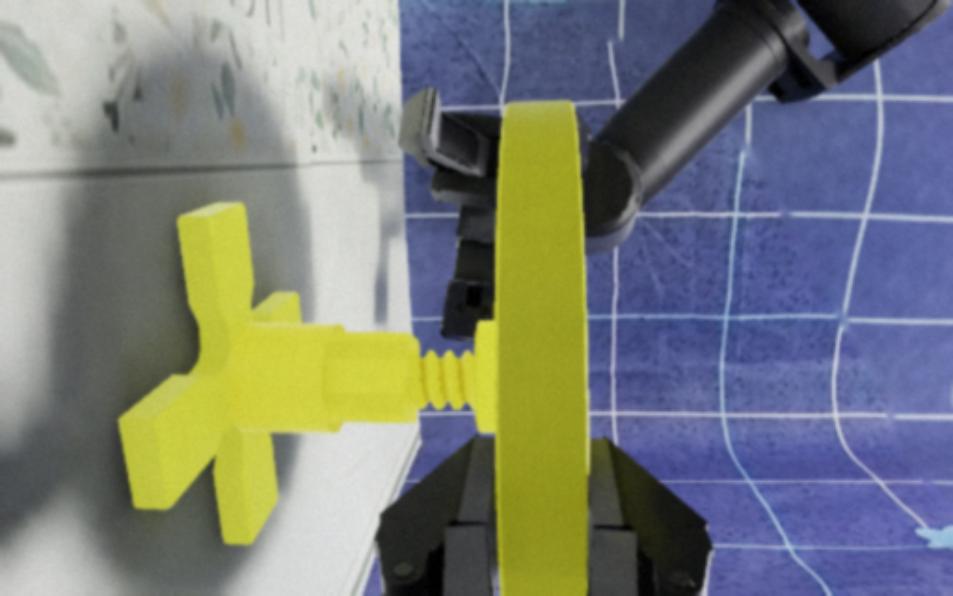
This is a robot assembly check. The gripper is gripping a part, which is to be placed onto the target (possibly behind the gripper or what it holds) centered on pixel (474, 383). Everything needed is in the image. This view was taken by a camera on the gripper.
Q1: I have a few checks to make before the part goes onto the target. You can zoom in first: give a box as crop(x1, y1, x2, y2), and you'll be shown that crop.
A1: crop(440, 330, 630, 520)
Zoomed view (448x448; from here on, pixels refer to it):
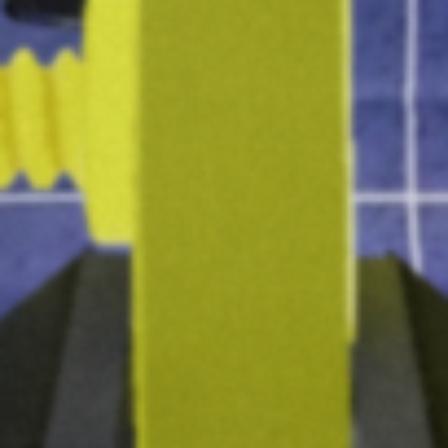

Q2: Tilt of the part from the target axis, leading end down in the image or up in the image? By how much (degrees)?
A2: down, 1°

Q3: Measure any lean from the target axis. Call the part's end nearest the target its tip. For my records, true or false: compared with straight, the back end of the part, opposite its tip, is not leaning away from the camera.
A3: True
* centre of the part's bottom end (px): (94, 109)
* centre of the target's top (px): (84, 127)
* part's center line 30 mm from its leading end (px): (287, 109)
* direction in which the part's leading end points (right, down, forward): [-1.00, 0.01, 0.10]
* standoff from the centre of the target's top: 2 mm
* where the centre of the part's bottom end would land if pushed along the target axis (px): (83, 109)
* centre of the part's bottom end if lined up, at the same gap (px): (94, 127)
